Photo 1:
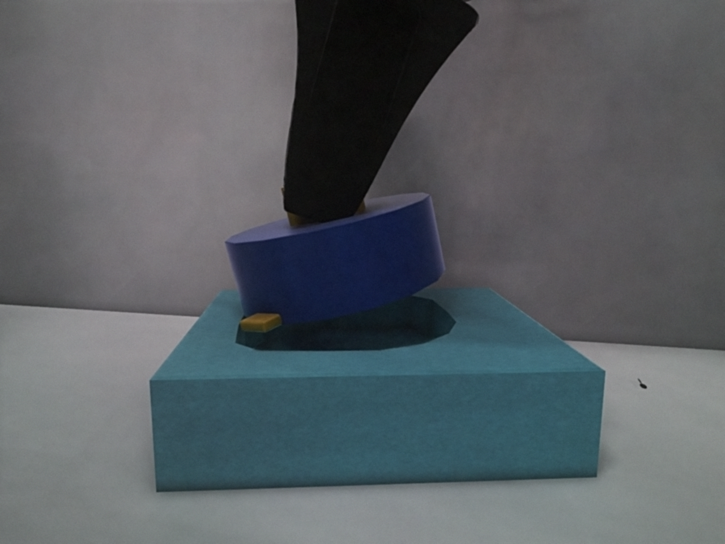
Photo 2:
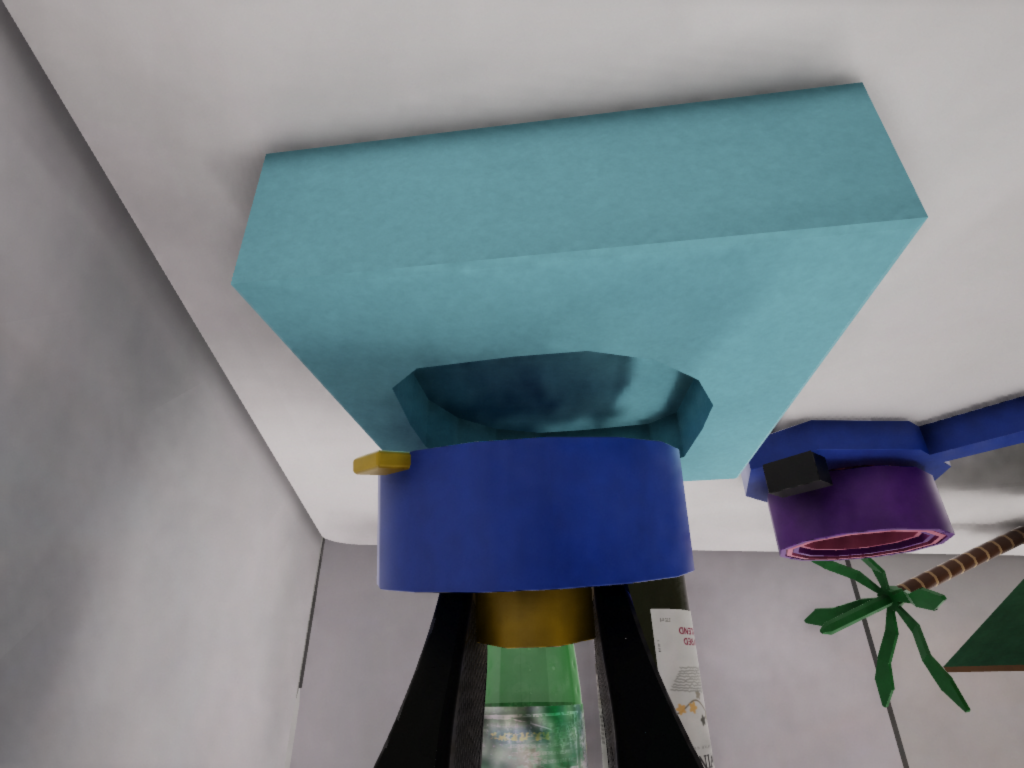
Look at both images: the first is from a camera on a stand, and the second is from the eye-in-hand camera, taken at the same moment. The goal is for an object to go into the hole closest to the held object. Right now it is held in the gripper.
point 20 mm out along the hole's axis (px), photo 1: (347, 260)
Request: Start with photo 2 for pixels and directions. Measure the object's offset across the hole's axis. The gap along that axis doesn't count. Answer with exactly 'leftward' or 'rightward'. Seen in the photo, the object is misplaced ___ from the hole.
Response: leftward
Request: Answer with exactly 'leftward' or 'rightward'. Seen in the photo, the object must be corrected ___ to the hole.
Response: rightward
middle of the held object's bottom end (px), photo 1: (344, 289)
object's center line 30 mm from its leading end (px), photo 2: (534, 592)
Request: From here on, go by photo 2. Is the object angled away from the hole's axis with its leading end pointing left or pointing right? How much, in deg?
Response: left, 1.1°
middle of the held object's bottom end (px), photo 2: (527, 462)
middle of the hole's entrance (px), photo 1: (347, 318)
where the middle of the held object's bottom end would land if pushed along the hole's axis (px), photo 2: (526, 430)
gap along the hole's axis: 8.4 mm
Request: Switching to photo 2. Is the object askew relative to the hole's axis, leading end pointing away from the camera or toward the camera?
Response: toward
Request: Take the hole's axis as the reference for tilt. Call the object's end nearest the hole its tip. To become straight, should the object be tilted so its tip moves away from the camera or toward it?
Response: It should be tilted so its tip moves away from the camera.
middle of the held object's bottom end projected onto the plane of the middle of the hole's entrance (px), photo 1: (344, 312)
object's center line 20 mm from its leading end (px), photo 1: (332, 234)
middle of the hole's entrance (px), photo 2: (559, 427)
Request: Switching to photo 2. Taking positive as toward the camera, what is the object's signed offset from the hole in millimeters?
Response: -1.2 mm
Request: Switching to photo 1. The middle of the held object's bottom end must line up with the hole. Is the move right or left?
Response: right
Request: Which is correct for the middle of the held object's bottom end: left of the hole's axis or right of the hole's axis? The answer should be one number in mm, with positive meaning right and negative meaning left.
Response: -1.1
